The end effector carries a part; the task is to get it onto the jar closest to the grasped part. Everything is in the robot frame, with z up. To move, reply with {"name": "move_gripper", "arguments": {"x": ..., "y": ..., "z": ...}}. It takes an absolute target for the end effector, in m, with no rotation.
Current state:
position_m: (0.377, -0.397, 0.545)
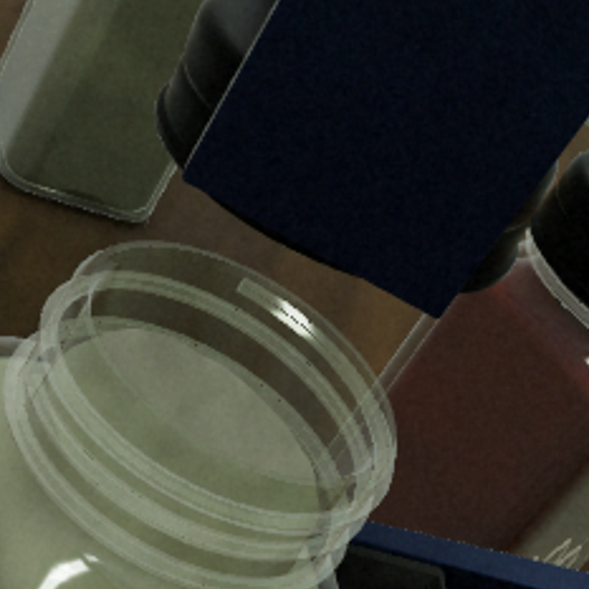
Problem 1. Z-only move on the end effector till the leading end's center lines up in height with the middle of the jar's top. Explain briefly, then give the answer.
Now at (0.377, -0.397, 0.545)
Move by (0.000, 0.000, -0.010)
x: 0.377 + 0.000 = 0.377
y: -0.397 + 0.000 = -0.397
z: 0.545 - 0.010 = 0.535
Final answer: {"name": "move_gripper", "arguments": {"x": 0.377, "y": -0.397, "z": 0.535}}
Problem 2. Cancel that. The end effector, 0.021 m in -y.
{"name": "move_gripper", "arguments": {"x": 0.377, "y": -0.418, "z": 0.545}}
